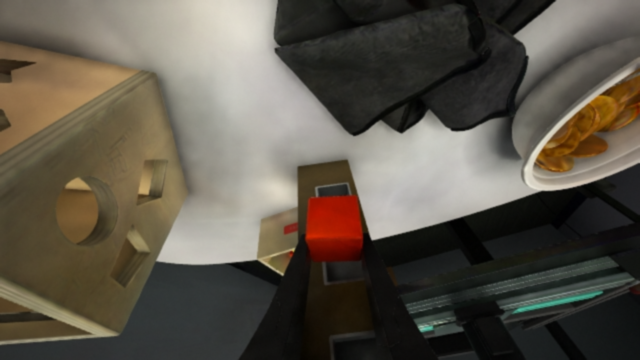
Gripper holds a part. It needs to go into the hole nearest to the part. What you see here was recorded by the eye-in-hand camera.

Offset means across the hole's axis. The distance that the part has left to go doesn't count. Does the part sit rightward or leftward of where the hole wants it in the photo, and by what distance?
Leftward, 5.2 mm
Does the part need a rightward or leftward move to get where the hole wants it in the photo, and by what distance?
Rightward, 5.2 mm
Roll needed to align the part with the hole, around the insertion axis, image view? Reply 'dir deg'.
ccw 6
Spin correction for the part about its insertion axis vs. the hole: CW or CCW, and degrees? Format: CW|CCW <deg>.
CCW 6
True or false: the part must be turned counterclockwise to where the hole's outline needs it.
True
